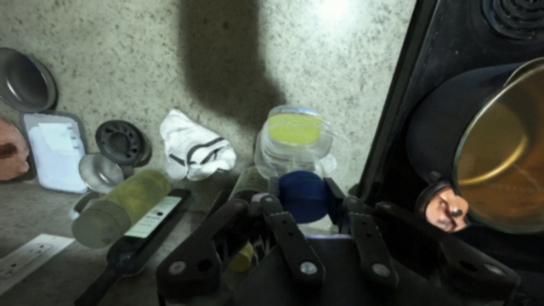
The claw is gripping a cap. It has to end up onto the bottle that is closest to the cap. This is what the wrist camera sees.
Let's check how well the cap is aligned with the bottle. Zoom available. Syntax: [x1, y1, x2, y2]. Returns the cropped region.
[260, 150, 360, 250]
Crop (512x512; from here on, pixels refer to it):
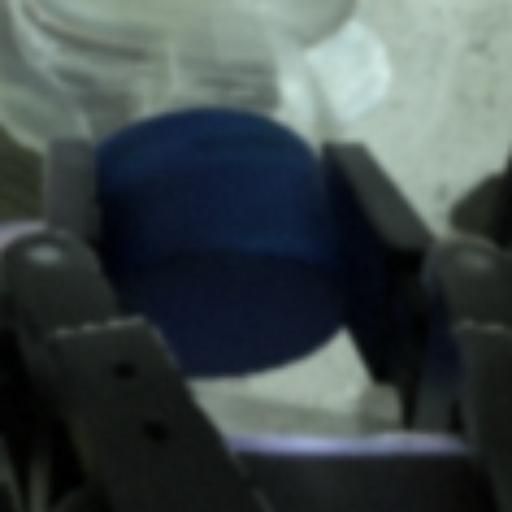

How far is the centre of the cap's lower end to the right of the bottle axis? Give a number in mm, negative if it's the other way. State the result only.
-8.7

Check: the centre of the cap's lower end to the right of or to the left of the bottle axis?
left

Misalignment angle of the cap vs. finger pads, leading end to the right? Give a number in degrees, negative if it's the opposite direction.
0

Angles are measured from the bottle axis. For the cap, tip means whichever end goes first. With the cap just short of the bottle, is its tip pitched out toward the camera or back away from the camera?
Out toward the camera

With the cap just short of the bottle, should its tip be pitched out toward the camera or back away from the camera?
Back away from the camera

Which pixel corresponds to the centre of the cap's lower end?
(196, 181)

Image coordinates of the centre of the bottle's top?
(241, 152)

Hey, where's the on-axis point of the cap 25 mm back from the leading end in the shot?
(212, 315)

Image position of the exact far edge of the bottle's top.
(255, 238)

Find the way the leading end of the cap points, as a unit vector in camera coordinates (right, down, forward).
[-0.01, -0.71, 0.70]

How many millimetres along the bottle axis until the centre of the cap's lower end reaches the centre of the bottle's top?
10.3 mm

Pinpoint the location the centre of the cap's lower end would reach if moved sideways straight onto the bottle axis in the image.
(247, 179)

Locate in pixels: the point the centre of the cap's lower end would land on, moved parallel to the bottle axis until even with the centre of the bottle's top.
(192, 154)

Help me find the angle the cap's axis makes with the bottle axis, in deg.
26°
